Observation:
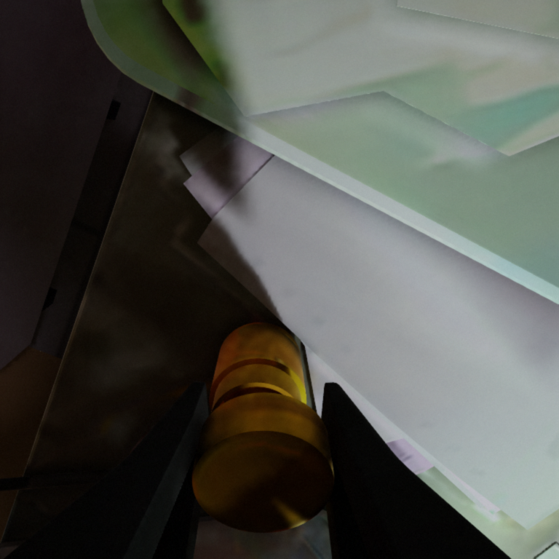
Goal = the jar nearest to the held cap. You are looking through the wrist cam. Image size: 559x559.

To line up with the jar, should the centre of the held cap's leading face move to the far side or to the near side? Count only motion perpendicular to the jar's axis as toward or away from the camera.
Far side
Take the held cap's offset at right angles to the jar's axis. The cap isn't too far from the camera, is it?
No, it isn't.
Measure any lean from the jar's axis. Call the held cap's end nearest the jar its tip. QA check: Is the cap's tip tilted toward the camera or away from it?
The tip is tilted 6.9° toward the camera.
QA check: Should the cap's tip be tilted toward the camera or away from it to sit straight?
The tip should be tilted 6.9° away from the camera.
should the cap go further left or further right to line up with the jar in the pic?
further left
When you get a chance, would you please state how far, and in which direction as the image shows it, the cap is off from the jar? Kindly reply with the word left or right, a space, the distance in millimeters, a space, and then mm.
right 1.9 mm
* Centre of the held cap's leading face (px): [264, 444]
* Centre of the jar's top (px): [256, 424]
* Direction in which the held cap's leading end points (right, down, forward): [-0.01, -0.42, 0.91]
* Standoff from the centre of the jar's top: 16.8 mm
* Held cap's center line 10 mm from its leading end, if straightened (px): [263, 477]
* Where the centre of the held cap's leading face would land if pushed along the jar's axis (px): [264, 401]
